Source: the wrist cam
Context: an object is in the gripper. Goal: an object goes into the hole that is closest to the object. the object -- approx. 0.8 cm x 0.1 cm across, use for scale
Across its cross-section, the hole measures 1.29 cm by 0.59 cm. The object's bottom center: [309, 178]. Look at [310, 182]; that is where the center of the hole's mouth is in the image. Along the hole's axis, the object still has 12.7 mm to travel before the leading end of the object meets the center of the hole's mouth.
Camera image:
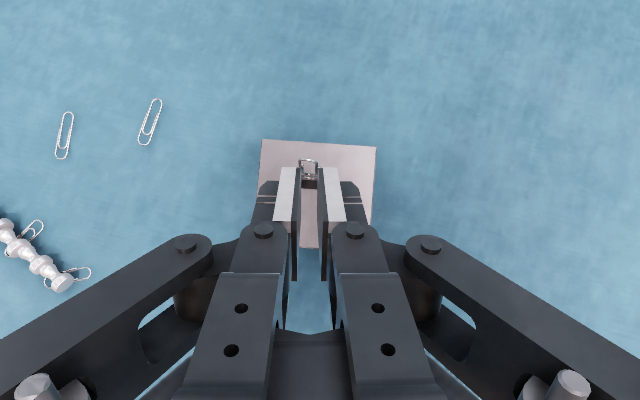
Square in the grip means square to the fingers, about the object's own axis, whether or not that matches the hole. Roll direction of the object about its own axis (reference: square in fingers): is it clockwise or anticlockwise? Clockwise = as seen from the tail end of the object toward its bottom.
clockwise
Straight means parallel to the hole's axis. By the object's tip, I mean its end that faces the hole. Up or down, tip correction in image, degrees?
Up 5°
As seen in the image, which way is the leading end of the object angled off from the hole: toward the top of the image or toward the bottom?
bottom
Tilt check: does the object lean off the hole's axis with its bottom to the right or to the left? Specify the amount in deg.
left, 5°
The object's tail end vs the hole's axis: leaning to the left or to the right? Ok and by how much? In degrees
right, 5°
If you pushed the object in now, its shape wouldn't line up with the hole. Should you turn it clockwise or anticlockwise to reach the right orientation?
Turn it anticlockwise.
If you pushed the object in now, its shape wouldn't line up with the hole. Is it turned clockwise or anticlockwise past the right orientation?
It's turned clockwise past it.
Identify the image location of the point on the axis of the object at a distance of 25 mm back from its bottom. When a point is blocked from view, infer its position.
[309, 162]
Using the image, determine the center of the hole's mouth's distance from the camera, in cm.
16.8 cm
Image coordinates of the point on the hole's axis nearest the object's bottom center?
[307, 178]
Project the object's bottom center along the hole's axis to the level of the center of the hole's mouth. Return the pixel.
[311, 181]
